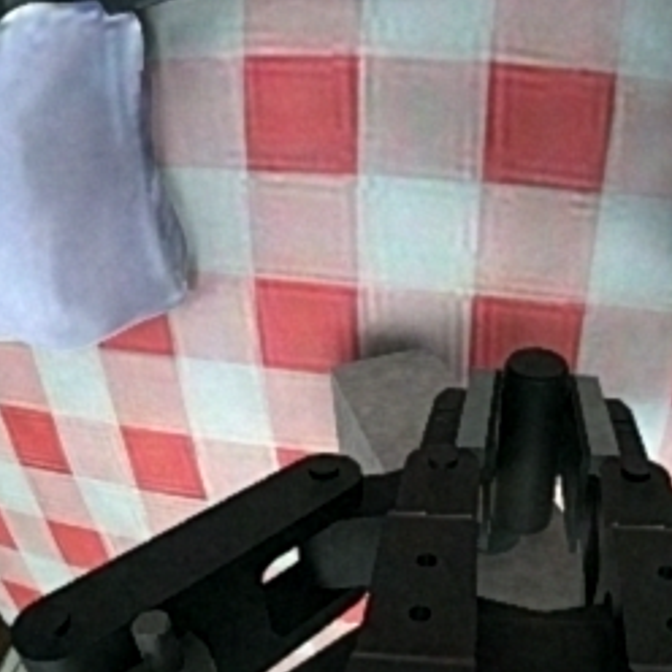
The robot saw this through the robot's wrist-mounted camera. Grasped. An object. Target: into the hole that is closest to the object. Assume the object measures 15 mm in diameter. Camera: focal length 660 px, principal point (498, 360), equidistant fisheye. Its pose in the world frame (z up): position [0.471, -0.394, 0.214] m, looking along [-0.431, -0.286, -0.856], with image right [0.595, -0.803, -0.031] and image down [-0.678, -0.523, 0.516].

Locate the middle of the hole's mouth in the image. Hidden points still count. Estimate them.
(490, 532)
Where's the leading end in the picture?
(522, 513)
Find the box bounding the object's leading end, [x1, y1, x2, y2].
[491, 493, 552, 535]
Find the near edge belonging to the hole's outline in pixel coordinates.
(487, 554)
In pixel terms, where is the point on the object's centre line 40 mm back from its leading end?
(536, 372)
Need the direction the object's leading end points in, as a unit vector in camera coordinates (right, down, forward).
[-0.05, 0.86, 0.50]
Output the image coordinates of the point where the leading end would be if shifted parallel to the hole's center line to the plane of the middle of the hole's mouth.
(518, 545)
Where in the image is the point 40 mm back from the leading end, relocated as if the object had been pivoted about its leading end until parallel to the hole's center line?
(535, 374)
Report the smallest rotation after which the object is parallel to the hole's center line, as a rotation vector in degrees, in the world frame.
[1, -1, 0]
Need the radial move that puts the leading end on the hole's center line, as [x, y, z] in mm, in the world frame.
[-4.2, 6.2, -4.1]
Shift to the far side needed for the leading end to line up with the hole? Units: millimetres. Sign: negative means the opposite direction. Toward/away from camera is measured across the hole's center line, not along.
3.9
